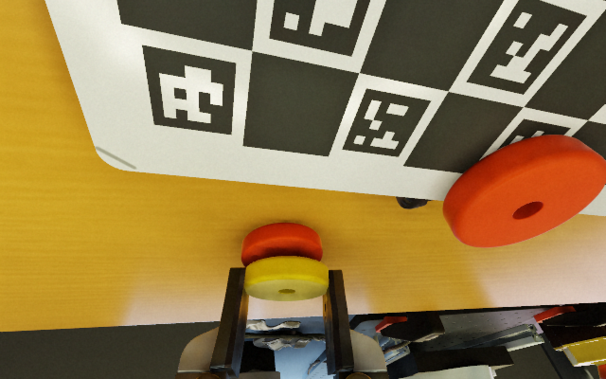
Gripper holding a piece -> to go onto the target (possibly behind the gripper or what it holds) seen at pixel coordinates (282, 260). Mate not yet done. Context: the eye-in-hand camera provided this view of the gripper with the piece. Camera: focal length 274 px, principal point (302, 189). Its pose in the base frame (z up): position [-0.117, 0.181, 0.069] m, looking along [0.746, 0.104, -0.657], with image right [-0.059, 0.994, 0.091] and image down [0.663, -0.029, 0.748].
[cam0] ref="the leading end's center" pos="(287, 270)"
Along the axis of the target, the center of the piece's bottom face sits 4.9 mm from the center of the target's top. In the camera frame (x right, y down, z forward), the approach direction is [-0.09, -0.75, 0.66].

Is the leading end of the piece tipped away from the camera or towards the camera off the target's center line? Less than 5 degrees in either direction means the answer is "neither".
towards
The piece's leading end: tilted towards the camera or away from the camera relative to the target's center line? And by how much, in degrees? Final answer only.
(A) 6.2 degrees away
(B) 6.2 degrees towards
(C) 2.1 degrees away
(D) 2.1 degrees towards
B
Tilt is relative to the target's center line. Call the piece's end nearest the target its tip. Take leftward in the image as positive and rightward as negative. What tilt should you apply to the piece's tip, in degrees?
3.7°
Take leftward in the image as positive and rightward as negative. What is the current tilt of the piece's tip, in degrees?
-3.7°
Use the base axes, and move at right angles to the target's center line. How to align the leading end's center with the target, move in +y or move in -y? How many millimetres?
-y, 2 mm
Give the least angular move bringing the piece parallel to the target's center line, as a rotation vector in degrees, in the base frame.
[-3, -6, 0]
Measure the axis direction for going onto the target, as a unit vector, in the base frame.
[0.00, 0.00, -1.00]
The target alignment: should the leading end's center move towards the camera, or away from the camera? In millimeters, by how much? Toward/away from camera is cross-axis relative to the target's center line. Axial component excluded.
0 mm
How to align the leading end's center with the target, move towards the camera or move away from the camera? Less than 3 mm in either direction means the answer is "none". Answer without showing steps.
none
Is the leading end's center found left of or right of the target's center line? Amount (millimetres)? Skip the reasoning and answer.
right, 2 mm
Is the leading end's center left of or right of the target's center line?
right
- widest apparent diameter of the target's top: 81 px
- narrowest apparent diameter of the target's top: 38 px
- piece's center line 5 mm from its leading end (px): (286, 281)
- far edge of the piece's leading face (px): (287, 283)
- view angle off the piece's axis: 71.2 degrees
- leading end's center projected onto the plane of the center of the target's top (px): (286, 260)
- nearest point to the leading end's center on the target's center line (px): (283, 270)
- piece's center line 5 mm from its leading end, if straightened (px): (287, 281)
